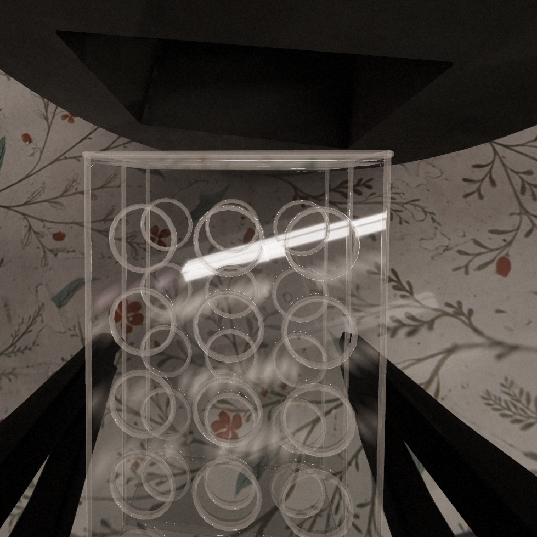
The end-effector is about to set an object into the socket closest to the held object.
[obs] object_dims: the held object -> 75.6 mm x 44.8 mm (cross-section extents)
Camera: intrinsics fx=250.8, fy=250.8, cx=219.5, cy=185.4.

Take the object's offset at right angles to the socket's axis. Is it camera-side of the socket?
No.
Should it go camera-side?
Yes.
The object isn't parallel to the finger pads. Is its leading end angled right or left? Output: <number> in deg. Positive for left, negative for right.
0
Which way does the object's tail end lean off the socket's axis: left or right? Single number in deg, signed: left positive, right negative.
-8
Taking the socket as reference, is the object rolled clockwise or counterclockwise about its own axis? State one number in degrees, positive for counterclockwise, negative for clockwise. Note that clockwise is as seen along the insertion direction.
-1
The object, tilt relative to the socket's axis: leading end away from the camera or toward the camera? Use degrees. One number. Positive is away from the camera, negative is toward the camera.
-11
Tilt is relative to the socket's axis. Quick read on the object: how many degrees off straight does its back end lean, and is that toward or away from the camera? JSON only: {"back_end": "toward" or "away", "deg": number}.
{"back_end": "away", "deg": 11}
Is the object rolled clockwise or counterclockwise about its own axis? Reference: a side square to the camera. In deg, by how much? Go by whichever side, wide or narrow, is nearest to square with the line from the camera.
counterclockwise, 2°
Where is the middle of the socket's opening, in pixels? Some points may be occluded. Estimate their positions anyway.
[238, 105]
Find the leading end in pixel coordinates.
[232, 158]
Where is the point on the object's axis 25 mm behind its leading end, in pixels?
[232, 233]
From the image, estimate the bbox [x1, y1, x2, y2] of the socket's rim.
[52, 29, 457, 149]
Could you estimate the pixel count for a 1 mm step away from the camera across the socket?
1.7
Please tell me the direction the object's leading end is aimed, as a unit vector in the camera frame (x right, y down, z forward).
[0.01, -1.00, -0.02]
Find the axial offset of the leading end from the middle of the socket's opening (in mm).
11.5 mm
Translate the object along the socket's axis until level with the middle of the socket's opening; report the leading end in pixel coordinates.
[237, 125]
